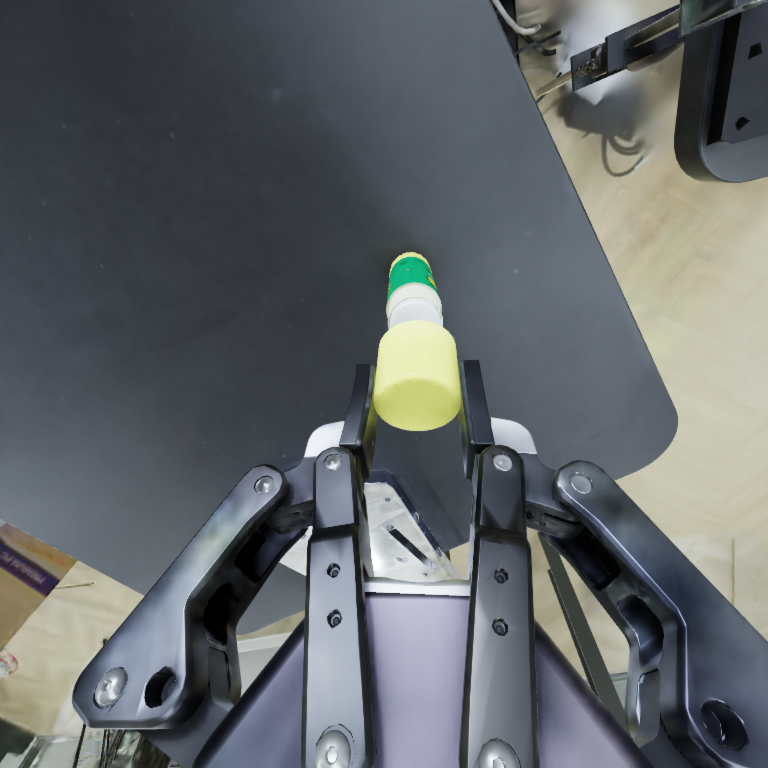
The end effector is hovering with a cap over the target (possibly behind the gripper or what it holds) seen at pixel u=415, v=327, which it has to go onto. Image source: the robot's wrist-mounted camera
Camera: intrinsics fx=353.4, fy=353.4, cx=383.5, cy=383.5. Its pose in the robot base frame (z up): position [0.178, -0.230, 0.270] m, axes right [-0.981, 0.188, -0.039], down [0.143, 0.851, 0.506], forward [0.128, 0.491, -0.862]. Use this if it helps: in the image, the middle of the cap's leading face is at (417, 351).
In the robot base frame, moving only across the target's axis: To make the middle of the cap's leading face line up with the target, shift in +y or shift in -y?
+y
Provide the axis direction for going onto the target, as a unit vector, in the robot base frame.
[0.00, 0.00, -1.00]
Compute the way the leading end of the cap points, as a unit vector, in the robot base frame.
[-0.08, -0.27, -0.96]
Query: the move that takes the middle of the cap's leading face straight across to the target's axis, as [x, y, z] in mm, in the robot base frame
[-0.3, 1.6, 0.0]
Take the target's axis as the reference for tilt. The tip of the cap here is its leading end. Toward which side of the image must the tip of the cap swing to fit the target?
Left
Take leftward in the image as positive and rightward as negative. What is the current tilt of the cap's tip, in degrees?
-4°
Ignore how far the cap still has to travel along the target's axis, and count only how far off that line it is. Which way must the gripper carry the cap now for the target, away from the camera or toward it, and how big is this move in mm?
Away from the camera, 1.6 mm.
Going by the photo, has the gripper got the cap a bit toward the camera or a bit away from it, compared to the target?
A bit toward the camera, 1.6 mm.
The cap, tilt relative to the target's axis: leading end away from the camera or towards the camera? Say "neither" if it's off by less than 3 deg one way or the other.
towards
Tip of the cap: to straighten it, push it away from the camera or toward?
Away
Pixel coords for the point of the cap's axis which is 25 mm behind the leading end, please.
(416, 397)
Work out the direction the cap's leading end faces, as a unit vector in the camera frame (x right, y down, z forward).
[0.07, -0.73, 0.68]
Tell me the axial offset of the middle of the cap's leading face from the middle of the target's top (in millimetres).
29.9 mm
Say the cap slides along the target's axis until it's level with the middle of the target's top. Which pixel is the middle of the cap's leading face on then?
(414, 324)
